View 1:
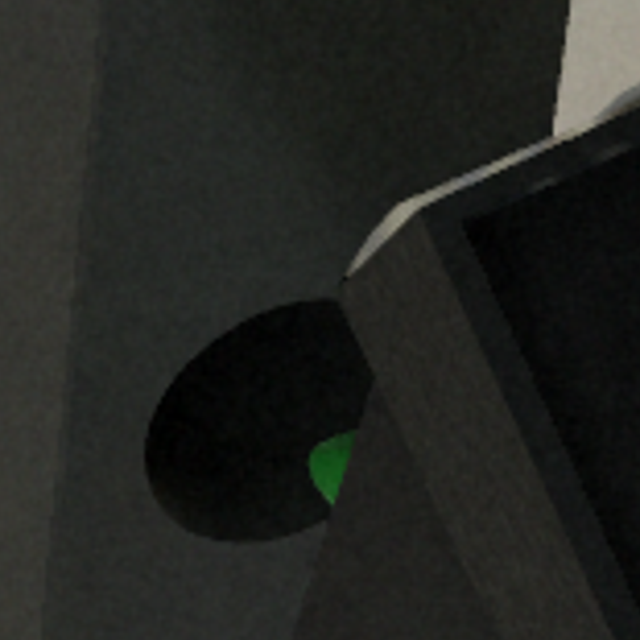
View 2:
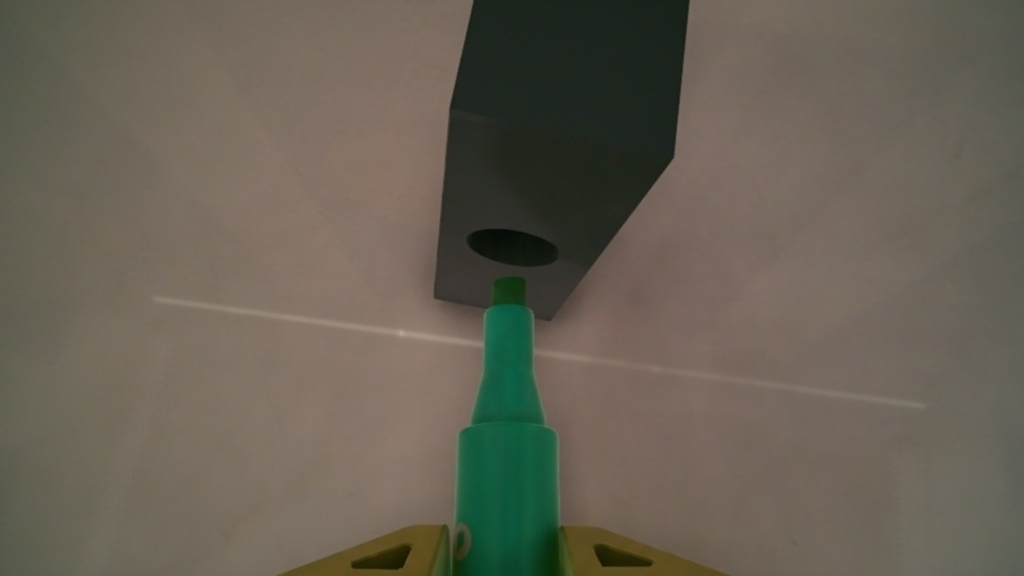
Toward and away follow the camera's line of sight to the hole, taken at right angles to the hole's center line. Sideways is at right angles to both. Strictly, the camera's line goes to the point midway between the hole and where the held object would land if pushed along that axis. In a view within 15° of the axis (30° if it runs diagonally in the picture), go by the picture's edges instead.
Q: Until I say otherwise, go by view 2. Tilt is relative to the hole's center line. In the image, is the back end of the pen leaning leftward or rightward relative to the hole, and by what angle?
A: Rightward, 8°
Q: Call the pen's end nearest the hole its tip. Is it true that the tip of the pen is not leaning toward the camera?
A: Yes
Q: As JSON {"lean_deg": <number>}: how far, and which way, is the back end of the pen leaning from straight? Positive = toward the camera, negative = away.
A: {"lean_deg": 7}
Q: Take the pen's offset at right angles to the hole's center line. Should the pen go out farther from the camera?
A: Yes
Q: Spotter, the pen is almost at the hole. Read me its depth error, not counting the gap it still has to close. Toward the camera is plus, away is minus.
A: +3.3 mm
